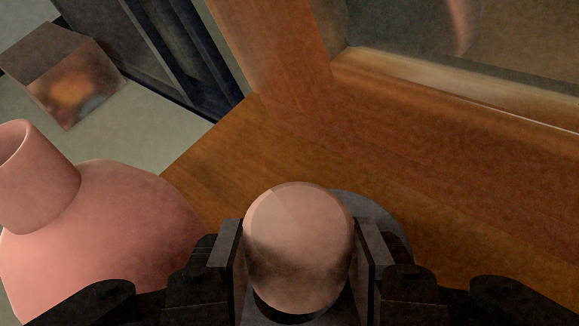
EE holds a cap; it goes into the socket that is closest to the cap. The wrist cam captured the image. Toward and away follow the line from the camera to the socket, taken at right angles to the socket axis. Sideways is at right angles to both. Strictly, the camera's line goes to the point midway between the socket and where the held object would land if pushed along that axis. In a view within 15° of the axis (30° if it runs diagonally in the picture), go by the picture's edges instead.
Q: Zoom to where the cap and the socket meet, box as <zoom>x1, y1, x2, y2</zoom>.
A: <zoom>190, 106, 410, 326</zoom>
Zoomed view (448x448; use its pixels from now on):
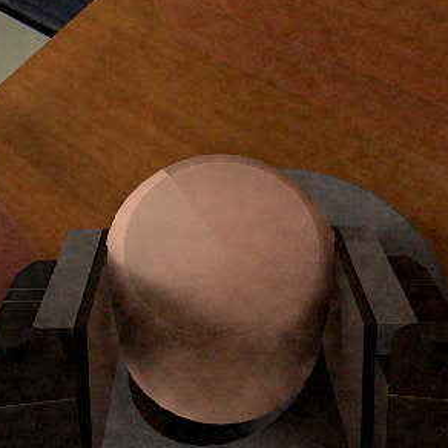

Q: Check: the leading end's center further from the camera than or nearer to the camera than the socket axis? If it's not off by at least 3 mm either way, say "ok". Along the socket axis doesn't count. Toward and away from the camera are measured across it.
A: ok

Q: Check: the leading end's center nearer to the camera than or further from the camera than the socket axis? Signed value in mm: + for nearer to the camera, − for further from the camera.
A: 1.6

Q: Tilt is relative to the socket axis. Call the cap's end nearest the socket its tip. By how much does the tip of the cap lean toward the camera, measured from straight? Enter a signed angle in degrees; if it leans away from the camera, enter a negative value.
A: -19°

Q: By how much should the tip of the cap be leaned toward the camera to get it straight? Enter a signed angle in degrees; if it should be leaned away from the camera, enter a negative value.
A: 19°

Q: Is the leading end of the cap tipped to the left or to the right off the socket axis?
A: Left

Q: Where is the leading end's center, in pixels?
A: (219, 322)

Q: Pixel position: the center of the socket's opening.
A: (220, 349)

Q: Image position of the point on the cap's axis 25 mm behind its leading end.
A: (221, 253)

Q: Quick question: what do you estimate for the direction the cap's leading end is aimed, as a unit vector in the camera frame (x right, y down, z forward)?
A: [0.01, 0.57, 0.82]

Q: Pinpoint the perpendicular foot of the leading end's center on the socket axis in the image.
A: (203, 324)

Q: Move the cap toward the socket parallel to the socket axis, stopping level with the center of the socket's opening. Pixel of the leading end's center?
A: (236, 347)
